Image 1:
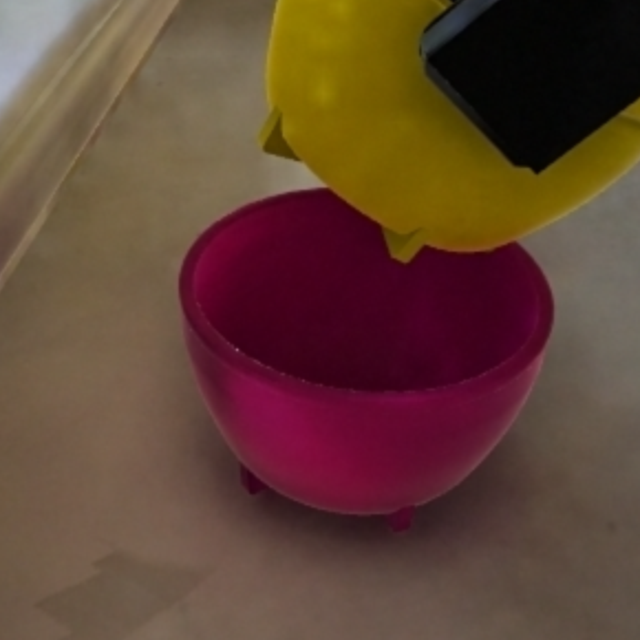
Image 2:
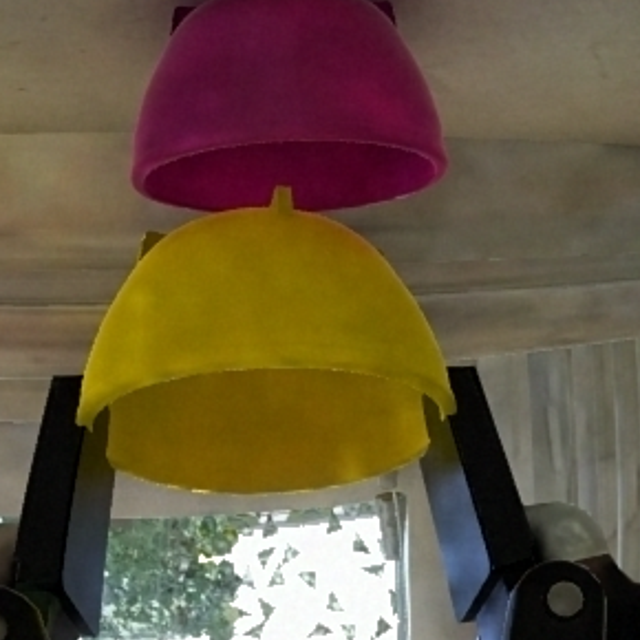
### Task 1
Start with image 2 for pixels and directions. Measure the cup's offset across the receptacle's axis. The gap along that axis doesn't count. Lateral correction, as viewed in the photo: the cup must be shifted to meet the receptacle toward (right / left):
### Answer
Right

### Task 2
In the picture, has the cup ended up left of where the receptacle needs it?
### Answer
Yes

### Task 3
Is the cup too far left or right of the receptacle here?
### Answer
left

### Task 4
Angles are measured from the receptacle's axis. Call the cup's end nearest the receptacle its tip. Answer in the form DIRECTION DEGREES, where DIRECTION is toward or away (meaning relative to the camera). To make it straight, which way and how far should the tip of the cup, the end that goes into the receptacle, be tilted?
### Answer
toward 29

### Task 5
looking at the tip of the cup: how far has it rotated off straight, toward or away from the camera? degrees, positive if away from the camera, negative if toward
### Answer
+29°

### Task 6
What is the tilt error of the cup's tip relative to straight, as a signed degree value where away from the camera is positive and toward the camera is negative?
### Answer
+29°
